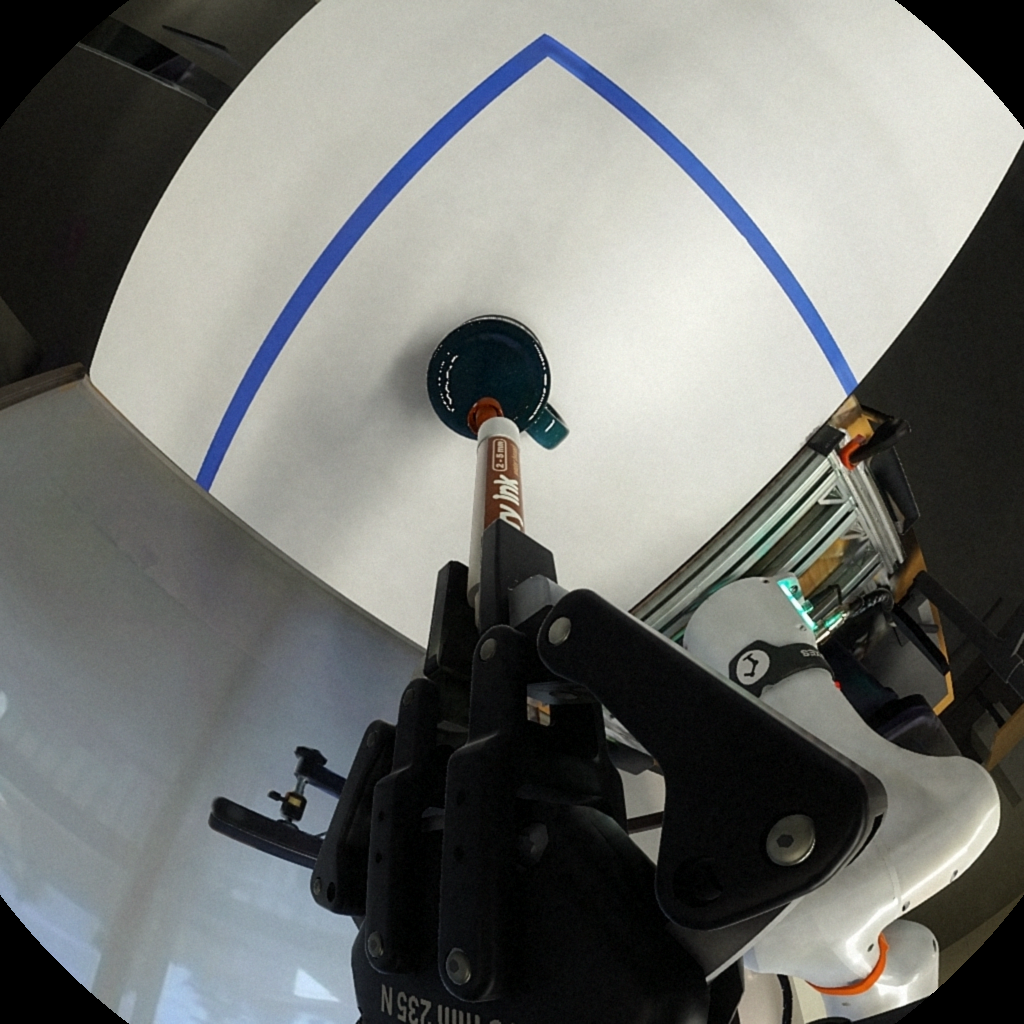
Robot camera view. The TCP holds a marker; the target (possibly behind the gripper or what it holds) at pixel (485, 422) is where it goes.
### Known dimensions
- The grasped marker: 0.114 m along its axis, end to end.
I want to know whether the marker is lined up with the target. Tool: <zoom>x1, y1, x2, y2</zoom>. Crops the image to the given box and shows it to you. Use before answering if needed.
<zoom>440, 390, 540, 490</zoom>
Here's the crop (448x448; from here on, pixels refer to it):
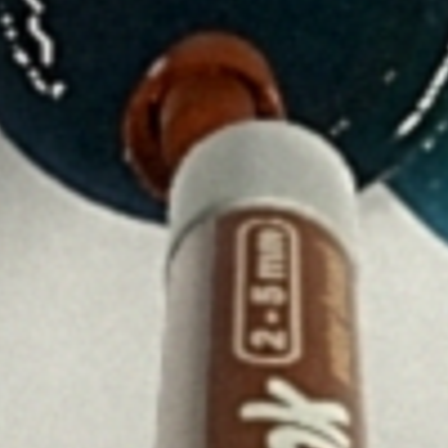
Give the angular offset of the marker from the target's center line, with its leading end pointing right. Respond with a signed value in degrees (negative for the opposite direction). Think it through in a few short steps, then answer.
Leading end at [263, 201]
30 mm back along its center line: [261, 369]
If it were straight, that would be at [257, 297]
The difference has a component of 2.8 px right
At about 11.88 px/mm, that's 2.8 / 11.88 = 0.2 mm
Its tail end leans asin(0.2 / 30) = 0° that way
So: 0
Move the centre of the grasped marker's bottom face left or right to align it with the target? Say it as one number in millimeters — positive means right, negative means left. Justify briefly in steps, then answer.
Leading end at [263, 201], target at [203, 146]
Gap along the axis ≈ 22.0 mm
Pushed straight on, it lands at [266, 146]
Its miss has a component of 62.9 px right
Scale that way ≈ 9.24 px/mm
Offset = 62.9 / 9.24 = 6.8 mm
So: -6.8
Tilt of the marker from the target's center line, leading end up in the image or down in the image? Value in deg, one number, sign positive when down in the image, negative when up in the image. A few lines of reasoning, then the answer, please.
Leading end at [263, 201]
30 mm back along its center line: [261, 369]
If it were straight, that would be at [257, 297]
The difference has a component of 74.3 px down in the image
At about 11.18 px/mm, that's 74.3 / 11.18 = 6.6 mm
Its tail end leans asin(6.6 / 30) = 13° that way, so its leading end points up in the image
So: -13
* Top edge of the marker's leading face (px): [262, 118]
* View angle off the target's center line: 14 degrees
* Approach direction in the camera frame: [-0.01, -0.43, 0.90]
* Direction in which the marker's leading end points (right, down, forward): [-0.02, -0.62, 0.78]
